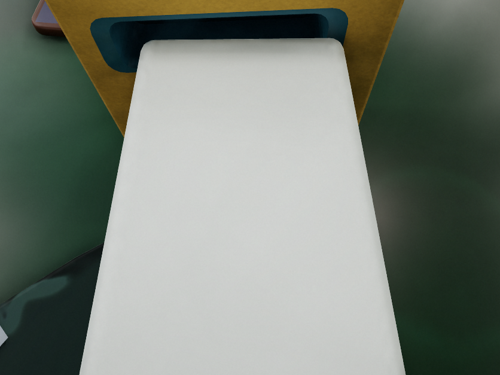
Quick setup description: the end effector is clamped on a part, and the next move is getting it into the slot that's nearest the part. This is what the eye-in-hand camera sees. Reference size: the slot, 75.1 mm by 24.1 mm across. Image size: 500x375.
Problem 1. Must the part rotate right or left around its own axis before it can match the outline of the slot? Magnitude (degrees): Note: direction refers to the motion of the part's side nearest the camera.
2° left
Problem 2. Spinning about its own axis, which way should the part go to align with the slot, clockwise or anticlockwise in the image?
It should go anticlockwise.
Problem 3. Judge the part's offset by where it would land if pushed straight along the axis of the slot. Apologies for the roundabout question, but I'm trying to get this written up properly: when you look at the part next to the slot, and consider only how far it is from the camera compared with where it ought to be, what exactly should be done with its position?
Move it closer to the camera
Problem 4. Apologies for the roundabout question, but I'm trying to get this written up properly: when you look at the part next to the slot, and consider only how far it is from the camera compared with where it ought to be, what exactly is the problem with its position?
It's too far from the camera
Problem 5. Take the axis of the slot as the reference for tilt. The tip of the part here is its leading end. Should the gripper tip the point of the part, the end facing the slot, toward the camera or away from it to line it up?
Toward the camera
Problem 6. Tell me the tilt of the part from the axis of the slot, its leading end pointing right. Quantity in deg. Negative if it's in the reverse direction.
1
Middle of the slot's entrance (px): (219, 43)
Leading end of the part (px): (242, 53)
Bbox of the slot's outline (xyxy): [104, 12, 331, 69]
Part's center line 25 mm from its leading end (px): (242, 107)
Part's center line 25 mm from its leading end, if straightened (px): (242, 111)
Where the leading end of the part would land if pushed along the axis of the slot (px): (242, 50)
